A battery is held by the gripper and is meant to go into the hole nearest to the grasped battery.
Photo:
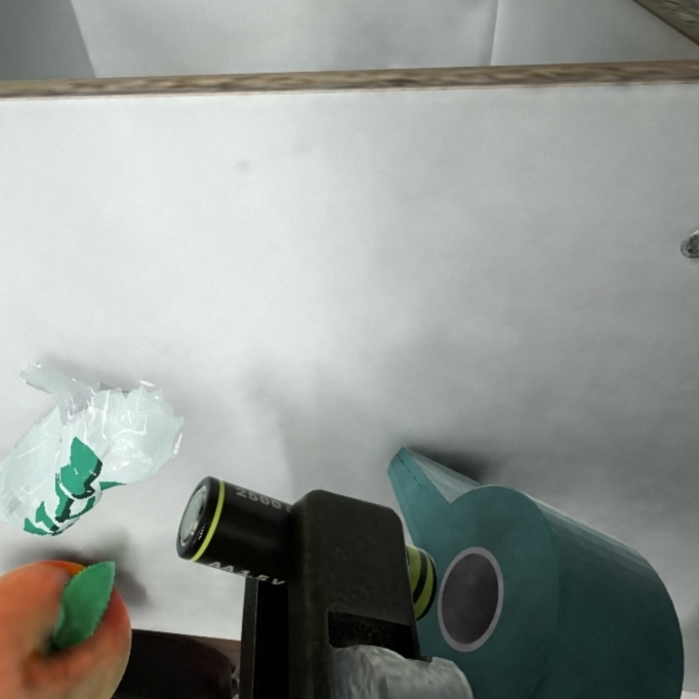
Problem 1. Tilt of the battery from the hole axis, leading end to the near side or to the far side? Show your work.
Leading end at (420, 587)
50 mm back along its center line: (195, 515)
If it were straight, that would be at (197, 497)
The difference has a component of 4.1 px to the near side
At about 1.06 px/mm, that's 4.1 / 1.06 = 3.9 mm
Its rear end leans asin(3.9 / 50) = 4° that way, so its leading end points to the far side
Final answer: Far side
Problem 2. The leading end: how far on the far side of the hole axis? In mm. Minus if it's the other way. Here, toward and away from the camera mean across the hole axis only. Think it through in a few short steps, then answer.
Leading end at (420, 587), hole at (468, 596)
Gap along the axis ≈ 12.3 mm
Pushed straight in, it lands at (468, 606)
Its miss has a component of 2.2 px to the near side
Scale that way ≈ 3.13 px/mm
Offset = 2.2 / 3.13 = 0.7 mm
Final answer: -0.7
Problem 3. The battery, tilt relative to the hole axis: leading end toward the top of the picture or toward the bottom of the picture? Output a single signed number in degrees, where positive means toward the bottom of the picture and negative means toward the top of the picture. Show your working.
Leading end at (420, 587)
50 mm back along its center line: (195, 515)
If it were straight, that would be at (197, 497)
The difference has a component of 17.0 px toward the bottom of the picture
At about 6.03 px/mm, that's 17.0 / 6.03 = 2.8 mm
Its rear end leans asin(2.8 / 50) = 3° that way, so its leading end points toward the top of the picture
Final answer: -3
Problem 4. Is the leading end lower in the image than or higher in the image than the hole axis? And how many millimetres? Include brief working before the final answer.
Leading end at (420, 587), hole at (468, 596)
Gap along the axis ≈ 12.3 mm
Pushed straight in, it lands at (468, 606)
Its miss has a component of 9.2 px toward the bottom of the picture
Scale that way ≈ 5.07 px/mm
Offset = 9.2 / 5.07 = 1.8 mm
Final answer: 1.8 mm lower
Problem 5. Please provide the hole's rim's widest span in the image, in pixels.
91
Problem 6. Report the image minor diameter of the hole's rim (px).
56
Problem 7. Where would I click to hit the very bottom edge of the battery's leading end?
(412, 622)
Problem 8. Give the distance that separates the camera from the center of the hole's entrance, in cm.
13.3 cm
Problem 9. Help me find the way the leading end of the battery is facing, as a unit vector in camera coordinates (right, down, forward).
[0.85, 0.41, 0.34]
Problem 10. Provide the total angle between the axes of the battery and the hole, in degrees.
5
